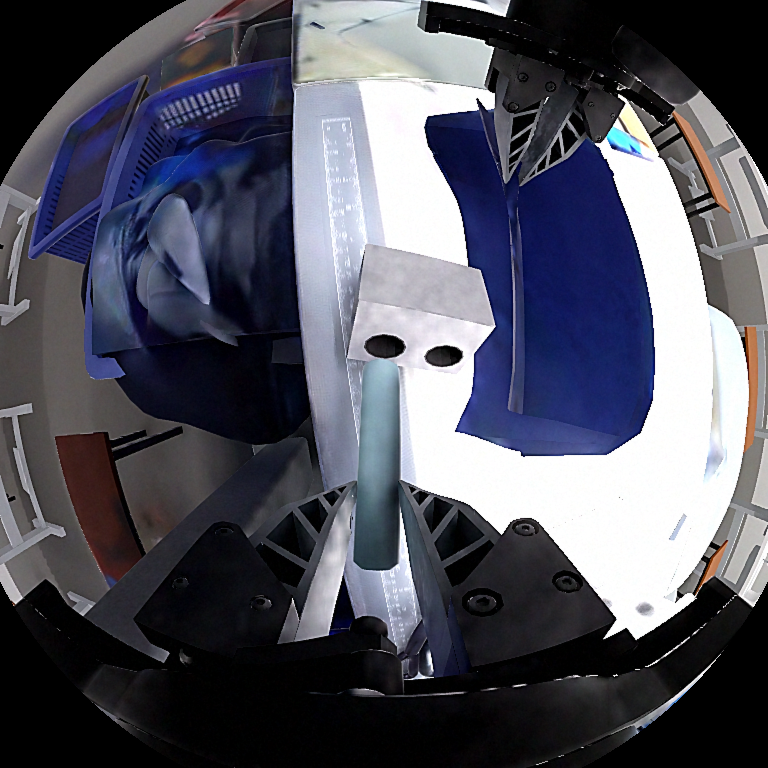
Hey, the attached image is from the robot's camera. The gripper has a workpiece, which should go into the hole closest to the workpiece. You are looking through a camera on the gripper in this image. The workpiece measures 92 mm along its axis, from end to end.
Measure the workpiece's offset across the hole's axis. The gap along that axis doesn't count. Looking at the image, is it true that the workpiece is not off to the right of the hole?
Yes
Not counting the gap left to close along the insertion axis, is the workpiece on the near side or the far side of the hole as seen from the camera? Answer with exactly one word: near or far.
near
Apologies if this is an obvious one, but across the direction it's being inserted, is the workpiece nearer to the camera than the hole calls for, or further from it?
nearer
